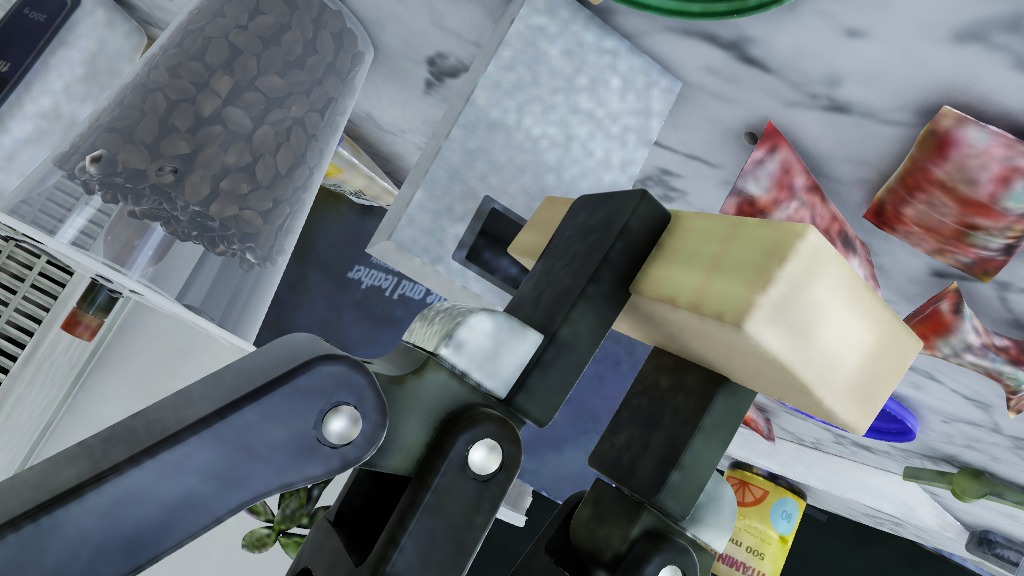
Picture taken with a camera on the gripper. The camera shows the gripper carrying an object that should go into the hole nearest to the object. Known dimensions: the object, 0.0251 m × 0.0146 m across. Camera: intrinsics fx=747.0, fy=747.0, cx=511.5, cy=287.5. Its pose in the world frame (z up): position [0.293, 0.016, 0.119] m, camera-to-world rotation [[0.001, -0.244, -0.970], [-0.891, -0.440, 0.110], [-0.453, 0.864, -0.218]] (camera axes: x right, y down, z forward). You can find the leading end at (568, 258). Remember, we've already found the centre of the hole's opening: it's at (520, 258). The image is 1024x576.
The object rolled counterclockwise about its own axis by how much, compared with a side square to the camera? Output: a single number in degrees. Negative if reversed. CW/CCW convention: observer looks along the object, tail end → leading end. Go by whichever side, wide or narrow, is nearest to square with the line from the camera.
-22

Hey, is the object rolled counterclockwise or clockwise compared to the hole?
Clockwise

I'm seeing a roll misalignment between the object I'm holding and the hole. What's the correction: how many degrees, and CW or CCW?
6° CCW

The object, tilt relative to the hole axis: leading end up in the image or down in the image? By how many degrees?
Up, 11 degrees

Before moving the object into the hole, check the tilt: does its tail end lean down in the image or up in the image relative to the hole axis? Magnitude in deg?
Down, 11 degrees

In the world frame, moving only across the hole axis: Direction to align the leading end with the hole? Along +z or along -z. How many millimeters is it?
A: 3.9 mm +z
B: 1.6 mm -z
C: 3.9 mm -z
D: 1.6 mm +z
C

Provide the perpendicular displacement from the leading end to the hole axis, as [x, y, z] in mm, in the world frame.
[-0.5, -1.1, -3.9]

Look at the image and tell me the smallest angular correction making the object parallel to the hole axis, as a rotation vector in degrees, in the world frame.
[4, 9, 5]

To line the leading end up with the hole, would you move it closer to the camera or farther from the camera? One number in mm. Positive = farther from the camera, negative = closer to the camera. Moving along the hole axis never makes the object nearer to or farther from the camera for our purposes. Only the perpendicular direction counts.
3.5

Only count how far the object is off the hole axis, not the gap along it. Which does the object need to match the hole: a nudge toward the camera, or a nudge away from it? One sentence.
It needs a nudge away from the camera.

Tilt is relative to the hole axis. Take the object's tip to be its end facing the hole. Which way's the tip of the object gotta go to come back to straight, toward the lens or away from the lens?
Toward

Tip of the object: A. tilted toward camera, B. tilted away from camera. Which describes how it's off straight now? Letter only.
B

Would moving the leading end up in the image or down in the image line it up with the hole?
Up

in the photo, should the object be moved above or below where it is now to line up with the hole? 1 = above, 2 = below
1
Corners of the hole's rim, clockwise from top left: (492, 205), (573, 258), (547, 309), (463, 258)
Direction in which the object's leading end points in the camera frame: [-0.35, -0.16, 0.92]
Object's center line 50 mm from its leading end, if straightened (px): (714, 231)
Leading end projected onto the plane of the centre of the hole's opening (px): (509, 269)
